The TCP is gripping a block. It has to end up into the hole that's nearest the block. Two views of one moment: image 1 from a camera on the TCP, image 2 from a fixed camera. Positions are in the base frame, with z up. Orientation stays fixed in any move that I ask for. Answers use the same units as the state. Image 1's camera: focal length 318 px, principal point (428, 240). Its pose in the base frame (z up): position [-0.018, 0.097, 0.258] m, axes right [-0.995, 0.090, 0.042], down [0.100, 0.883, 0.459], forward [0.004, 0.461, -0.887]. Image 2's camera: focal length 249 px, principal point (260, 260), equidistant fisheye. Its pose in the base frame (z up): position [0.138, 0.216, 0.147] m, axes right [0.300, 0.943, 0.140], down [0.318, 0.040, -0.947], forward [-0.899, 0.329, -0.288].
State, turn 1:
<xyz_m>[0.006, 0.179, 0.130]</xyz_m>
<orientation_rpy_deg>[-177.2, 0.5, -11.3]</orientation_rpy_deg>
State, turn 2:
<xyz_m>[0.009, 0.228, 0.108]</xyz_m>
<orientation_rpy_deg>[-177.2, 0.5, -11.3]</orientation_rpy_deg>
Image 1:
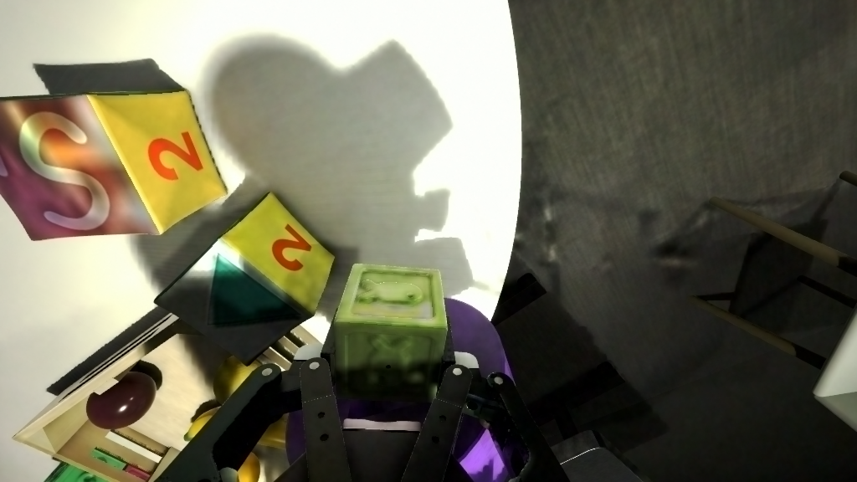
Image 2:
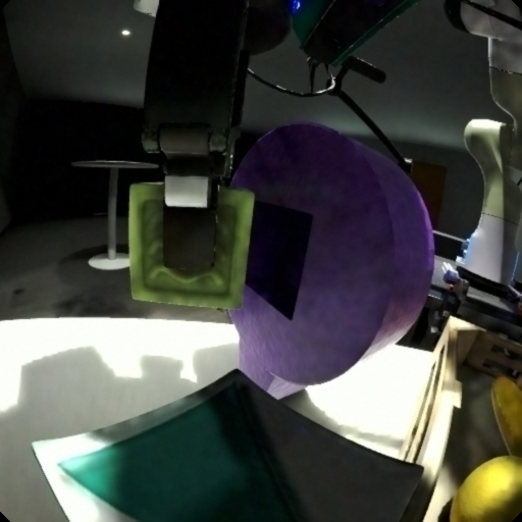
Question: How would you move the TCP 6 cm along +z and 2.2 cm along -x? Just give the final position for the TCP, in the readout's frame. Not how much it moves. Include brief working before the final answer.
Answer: Now at [0.009, 0.228, 0.108]
Move by [-0.022, 0.000, 0.060]
x: 0.009 - 0.022 = -0.013
y: 0.228 + 0.000 = 0.228
z: 0.108 + 0.060 = 0.168
Answer: [-0.013, 0.228, 0.168]
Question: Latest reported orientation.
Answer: [-177.2, 0.5, -11.3]
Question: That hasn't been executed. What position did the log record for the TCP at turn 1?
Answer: [0.006, 0.179, 0.130]
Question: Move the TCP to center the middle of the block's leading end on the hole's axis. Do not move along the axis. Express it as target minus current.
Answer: [0.004, 0.001, -0.007]
